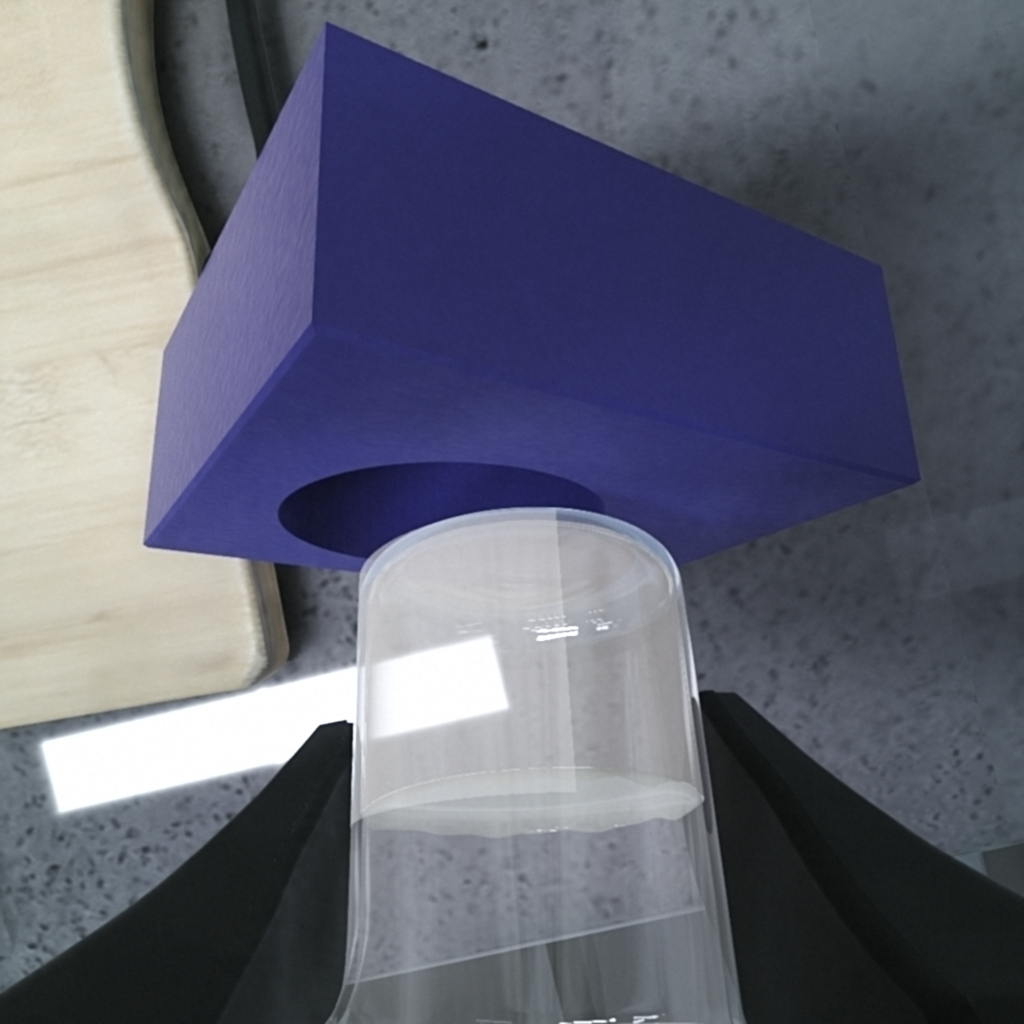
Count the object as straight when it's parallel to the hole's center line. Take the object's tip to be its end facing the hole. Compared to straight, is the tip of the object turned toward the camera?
No
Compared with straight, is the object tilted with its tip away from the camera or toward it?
It's tilted with its tip away from the camera.
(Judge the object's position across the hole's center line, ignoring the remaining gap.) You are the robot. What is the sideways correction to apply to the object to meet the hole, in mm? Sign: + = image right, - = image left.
-10.4 mm
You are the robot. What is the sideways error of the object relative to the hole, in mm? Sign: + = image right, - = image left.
+10.4 mm
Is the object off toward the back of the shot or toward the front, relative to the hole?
Toward the back
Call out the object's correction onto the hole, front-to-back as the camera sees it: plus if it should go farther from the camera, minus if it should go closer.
-1.8 mm
